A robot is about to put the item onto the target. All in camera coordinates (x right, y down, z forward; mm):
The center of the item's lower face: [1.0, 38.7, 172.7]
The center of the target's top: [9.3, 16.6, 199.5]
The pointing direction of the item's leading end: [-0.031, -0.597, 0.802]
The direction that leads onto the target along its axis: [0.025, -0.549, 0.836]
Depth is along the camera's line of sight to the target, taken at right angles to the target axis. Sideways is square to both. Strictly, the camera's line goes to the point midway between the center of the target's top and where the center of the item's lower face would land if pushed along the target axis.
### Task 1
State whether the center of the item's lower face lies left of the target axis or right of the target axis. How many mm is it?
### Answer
7.5 mm left
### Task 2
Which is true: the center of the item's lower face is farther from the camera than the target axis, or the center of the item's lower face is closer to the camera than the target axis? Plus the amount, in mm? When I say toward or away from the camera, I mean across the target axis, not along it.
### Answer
3.7 mm farther
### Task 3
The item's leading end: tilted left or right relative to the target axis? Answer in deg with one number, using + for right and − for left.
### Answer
-3
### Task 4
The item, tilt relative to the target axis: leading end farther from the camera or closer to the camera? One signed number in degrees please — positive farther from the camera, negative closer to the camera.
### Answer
-3
